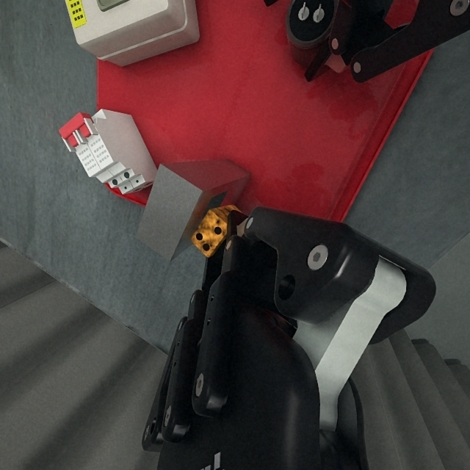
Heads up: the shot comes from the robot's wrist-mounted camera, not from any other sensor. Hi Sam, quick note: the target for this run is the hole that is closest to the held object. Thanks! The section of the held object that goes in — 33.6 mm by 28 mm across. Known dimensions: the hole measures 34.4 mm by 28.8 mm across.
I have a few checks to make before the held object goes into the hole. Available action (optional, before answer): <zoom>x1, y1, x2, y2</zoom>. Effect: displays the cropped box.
<zoom>160, 160, 260, 260</zoom>
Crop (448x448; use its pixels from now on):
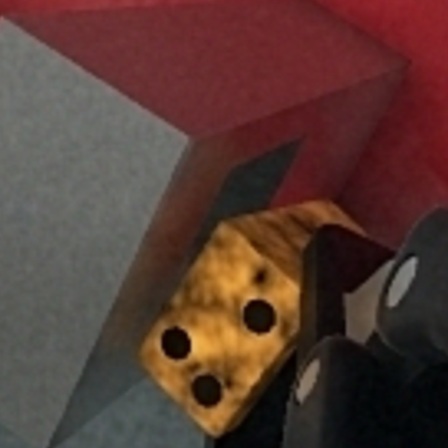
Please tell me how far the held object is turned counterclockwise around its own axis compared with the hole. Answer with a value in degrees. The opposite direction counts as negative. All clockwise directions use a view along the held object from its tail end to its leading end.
0
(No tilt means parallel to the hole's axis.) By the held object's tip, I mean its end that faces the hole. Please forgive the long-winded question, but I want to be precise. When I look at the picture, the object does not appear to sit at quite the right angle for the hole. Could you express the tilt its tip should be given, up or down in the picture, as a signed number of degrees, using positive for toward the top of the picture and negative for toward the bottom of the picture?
-10°
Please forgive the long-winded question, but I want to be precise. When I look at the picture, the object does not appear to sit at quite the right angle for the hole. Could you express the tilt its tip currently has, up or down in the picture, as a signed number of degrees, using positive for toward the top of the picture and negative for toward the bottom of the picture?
+10°
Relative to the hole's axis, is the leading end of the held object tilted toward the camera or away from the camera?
Away
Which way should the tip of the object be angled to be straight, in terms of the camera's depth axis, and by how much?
Toward the camera, 7°
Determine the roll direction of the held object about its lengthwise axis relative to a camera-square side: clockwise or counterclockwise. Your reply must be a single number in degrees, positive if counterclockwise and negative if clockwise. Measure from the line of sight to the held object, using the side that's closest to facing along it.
29
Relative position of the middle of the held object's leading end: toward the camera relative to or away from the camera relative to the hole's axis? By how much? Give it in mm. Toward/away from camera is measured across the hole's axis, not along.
Can't tell exactly from this view: probably between 11.0 mm toward and 1.0 mm toward. A closer look or another angle would help.
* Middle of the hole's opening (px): (234, 223)
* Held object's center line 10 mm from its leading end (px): (277, 314)
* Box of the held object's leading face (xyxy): [129, 195, 327, 358]
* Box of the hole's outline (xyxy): [153, 134, 306, 324]
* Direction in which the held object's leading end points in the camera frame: [-0.71, -0.67, 0.20]
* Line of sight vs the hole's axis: 77 deg
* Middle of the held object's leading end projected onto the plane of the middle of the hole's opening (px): (204, 253)
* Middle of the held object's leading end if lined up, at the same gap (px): (262, 242)
